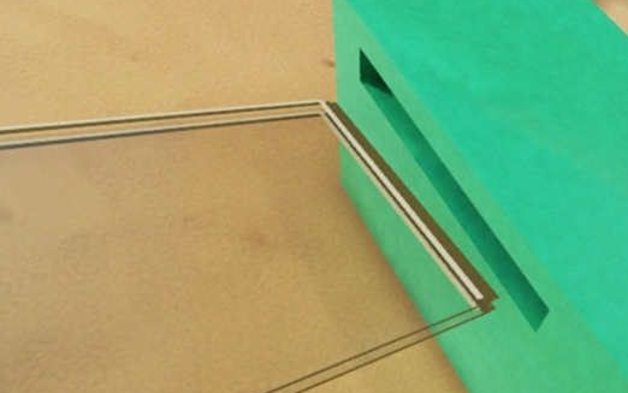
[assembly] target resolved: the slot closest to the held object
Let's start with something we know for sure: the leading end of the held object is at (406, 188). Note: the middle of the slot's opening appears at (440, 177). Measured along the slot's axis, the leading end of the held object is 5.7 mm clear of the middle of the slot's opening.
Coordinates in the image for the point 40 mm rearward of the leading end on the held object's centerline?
(74, 259)
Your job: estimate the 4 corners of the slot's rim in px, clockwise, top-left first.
(359, 47), (549, 310), (535, 332), (359, 80)
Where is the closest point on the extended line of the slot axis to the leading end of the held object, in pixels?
(407, 188)
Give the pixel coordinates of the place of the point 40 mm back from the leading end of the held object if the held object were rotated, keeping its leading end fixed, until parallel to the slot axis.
(92, 288)
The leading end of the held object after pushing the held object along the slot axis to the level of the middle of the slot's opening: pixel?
(439, 178)
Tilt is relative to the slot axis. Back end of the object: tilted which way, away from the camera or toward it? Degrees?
Toward the camera, 6°
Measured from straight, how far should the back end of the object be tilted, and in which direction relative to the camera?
6°, away from the camera
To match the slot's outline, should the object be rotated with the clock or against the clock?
with
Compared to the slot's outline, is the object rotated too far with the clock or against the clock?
against
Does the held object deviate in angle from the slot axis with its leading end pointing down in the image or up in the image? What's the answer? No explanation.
down
